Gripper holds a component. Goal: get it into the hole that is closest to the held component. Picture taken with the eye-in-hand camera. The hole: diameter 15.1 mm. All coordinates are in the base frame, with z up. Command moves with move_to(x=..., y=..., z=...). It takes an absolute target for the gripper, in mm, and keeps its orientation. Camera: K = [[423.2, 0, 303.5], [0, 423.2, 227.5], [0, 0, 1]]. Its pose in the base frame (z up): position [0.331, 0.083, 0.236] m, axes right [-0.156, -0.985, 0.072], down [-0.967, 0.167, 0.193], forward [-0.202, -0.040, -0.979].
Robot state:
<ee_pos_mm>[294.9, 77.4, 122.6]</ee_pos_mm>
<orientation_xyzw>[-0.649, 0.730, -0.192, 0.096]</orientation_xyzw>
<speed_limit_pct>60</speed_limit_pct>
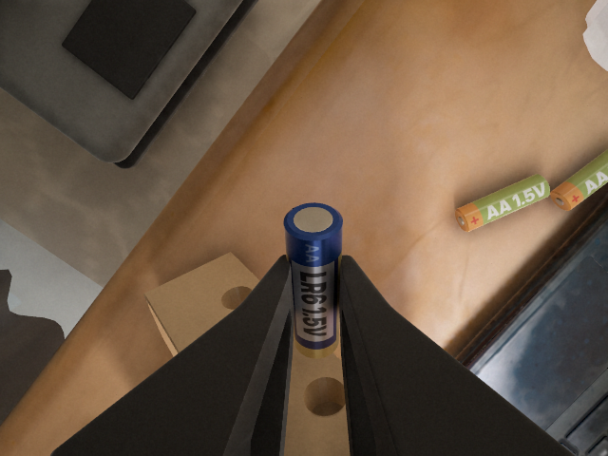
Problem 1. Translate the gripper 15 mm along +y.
move_to(x=294.9, y=92.4, z=122.6)
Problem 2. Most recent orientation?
[-0.649, 0.730, -0.192, 0.096]
